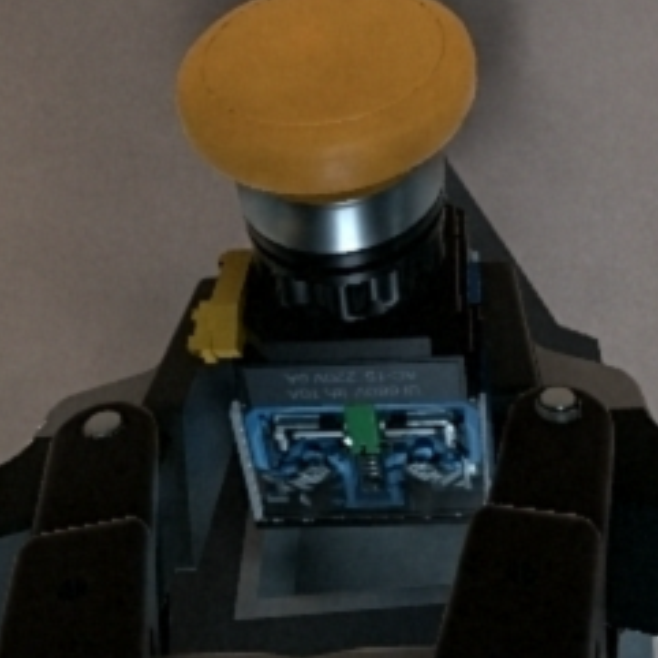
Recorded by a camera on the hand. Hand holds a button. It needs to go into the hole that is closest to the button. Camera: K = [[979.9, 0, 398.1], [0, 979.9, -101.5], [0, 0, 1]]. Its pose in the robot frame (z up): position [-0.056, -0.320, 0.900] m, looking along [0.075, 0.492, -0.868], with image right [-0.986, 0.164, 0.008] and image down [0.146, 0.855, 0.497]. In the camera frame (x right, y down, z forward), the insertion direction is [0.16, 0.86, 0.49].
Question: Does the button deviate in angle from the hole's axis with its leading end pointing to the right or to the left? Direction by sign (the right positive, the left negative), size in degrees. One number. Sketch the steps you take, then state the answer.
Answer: Leading end at x=379, y=440
50 mm back along its center line: x=346, y=206
If it were straight, that would be at x=316, y=228
The difference has a component of 35.0 px to the right
At about 7.29 px/mm, that's 35.0 / 7.29 = 4.8 mm
Its tail end leans asin(4.8 / 50) = 6° that way, so its leading end points to the left
Final answer: -6

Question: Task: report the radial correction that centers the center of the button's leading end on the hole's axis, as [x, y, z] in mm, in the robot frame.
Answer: [-1.0, 0.0, 2.9]

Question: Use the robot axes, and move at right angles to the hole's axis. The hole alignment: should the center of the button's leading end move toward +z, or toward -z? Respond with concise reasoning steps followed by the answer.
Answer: Move to the right ≈ 0.2 mm, along [-0.96, 0.00, -0.28]
Move away from the viewer ≈ -3.1 mm, along [0.28, 0.00, -0.96]
z: 0.2 × -0.28 + -3.1 × -0.96 = 2.9 mm
Final answer: +z

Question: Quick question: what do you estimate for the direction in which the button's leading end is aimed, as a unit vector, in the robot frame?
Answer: [0.08, 0.99, 0.07]

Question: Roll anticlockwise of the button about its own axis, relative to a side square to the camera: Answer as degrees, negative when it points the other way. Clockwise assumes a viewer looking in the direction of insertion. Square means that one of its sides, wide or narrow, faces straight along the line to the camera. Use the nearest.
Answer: -10

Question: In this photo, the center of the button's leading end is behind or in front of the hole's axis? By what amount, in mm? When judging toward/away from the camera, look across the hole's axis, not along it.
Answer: 3.1 mm behind

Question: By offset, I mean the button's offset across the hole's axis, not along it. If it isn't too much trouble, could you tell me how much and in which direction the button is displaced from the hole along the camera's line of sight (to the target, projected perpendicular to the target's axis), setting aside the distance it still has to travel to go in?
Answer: 3.1 mm away from the camera

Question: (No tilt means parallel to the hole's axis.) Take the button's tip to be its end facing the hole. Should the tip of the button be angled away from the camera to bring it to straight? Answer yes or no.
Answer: yes
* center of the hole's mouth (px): x=391, y=477
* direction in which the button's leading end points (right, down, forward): [0.09, 0.90, 0.43]
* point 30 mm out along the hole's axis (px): x=357, y=362
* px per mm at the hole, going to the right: 6.3
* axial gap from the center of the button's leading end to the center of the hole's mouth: 5.5 mm
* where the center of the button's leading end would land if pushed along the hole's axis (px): x=385, y=459
